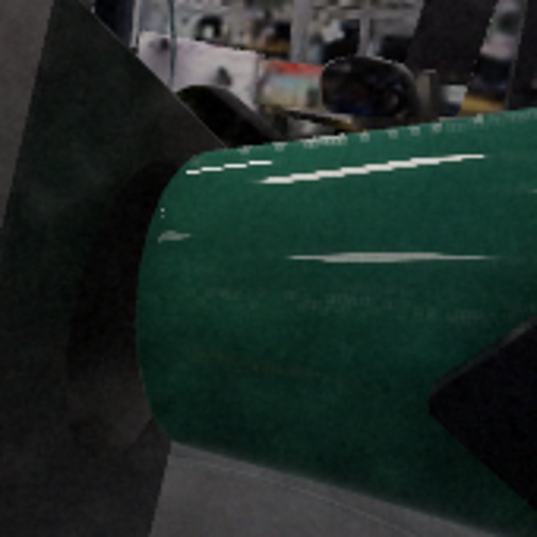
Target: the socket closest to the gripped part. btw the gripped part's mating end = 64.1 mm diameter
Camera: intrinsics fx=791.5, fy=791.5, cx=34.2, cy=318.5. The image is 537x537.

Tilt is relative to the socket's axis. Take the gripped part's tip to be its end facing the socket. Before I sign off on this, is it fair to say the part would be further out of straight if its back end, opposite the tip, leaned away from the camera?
No

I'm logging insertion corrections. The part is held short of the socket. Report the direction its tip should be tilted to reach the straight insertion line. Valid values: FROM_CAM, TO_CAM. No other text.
TO_CAM

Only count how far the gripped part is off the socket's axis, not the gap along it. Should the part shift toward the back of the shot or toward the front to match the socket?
Toward the back

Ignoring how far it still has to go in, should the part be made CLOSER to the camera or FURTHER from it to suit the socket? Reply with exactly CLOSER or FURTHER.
FURTHER

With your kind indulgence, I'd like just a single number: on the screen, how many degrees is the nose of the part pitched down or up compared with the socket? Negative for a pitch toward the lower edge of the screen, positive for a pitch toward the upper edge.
-6.4°
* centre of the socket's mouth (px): [140, 314]
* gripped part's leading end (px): [189, 295]
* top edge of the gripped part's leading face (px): [206, 161]
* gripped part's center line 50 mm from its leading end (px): [466, 321]
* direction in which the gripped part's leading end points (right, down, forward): [-0.84, -0.10, 0.54]
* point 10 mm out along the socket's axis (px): [184, 324]
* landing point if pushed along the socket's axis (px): [139, 284]
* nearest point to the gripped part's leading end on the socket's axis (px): [188, 325]
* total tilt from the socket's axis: 7.6 deg
